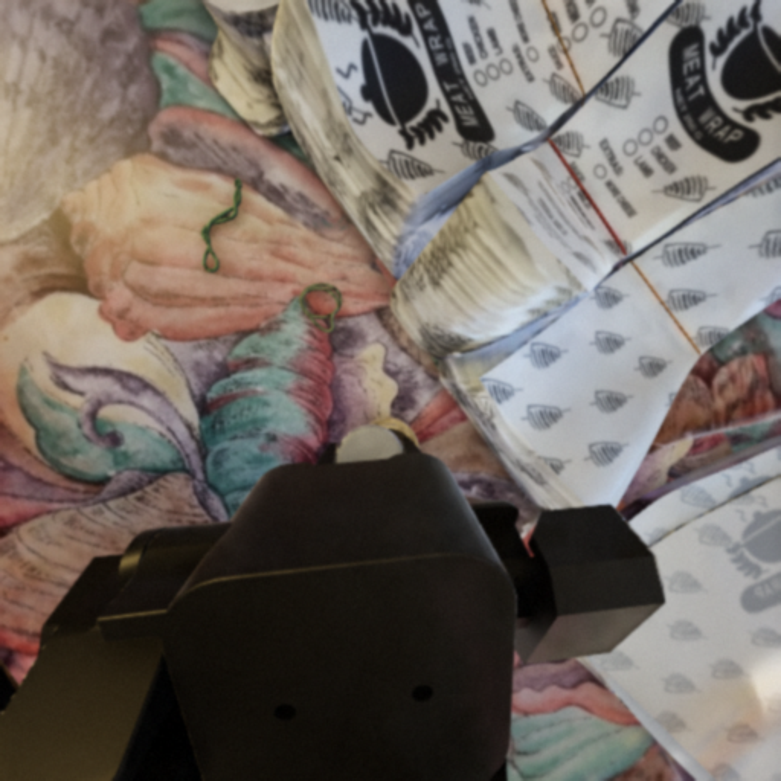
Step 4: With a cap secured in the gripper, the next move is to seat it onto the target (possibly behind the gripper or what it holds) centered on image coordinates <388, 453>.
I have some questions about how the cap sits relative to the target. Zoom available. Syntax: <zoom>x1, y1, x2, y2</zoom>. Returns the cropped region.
<zoom>270, 390, 430, 550</zoom>
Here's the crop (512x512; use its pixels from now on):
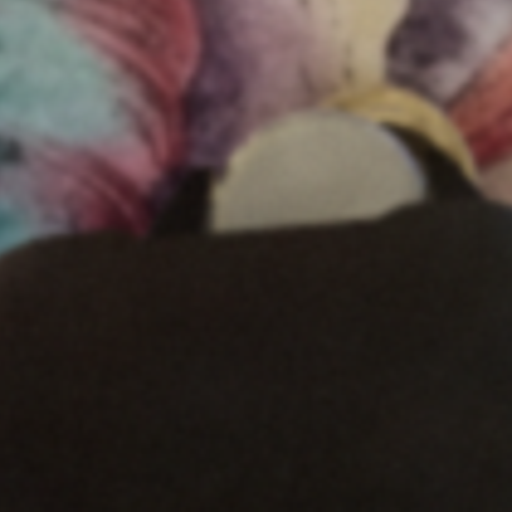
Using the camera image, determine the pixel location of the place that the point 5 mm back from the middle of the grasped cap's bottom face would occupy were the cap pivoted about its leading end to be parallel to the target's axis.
x=321, y=220
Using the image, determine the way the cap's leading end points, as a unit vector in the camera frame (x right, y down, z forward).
[-0.06, -0.05, 1.00]
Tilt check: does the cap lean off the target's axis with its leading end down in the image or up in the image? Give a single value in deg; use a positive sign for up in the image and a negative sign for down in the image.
0
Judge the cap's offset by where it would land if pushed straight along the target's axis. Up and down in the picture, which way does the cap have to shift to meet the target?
Up
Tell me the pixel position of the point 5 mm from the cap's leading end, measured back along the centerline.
x=321, y=221
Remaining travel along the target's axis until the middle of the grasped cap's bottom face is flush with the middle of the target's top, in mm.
Can't tell exactly when looking along the axis: probably 0 to 5 mm. A side view would help.
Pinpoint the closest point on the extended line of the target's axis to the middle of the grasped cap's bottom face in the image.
x=380, y=203
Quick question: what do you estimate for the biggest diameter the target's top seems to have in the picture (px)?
180 px
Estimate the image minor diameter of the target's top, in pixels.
175 px
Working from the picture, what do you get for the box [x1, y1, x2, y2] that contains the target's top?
[290, 111, 469, 288]
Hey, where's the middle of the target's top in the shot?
x=380, y=199
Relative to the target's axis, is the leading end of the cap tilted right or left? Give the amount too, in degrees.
0°
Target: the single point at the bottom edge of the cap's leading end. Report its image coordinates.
x=322, y=317
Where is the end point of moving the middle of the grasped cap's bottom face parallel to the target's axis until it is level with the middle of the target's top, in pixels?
x=322, y=210
